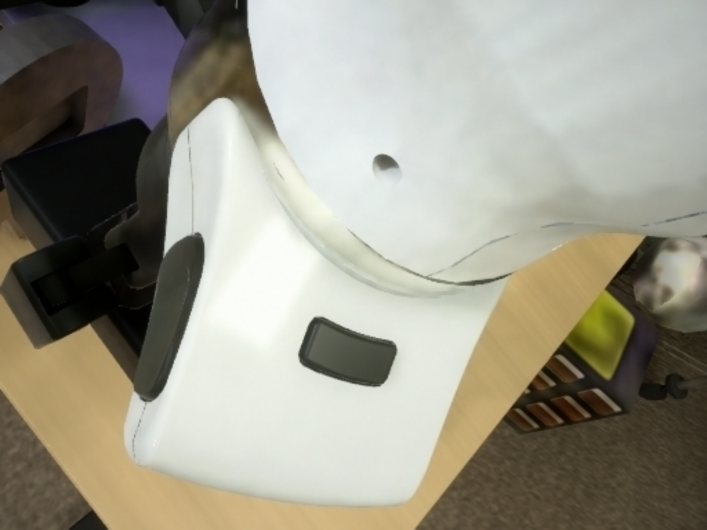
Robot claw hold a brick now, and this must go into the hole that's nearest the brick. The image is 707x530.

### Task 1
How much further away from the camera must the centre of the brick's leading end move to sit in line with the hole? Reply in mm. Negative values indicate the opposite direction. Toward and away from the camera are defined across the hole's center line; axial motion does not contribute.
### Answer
11.5
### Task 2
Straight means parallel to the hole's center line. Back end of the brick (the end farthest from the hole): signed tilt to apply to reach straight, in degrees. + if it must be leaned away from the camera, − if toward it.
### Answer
18°
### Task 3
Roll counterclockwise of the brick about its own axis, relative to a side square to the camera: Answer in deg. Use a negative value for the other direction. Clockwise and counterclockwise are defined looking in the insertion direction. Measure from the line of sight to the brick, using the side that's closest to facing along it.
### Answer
-20
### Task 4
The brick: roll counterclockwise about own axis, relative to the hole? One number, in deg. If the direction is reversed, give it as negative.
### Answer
-2
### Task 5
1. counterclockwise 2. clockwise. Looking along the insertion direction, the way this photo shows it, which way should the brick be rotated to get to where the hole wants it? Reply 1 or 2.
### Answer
1
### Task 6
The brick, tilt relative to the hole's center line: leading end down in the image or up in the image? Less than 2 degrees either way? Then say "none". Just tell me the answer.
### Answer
Up
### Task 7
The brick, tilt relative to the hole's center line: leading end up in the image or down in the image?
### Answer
Up
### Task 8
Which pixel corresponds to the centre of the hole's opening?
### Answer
x=34, y=144
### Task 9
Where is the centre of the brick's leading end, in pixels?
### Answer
x=75, y=163
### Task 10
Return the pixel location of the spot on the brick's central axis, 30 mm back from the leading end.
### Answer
x=105, y=203
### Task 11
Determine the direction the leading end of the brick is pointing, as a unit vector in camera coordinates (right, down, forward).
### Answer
[-0.65, -0.73, 0.23]
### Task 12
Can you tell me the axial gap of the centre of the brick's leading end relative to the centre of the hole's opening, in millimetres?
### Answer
26.3 mm
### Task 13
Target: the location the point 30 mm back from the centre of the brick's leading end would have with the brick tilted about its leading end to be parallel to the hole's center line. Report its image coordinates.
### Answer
x=120, y=200
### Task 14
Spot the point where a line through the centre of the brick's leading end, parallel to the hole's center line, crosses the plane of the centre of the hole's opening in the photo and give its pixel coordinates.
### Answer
x=35, y=130
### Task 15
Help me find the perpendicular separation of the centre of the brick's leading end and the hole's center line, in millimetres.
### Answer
13.0 mm
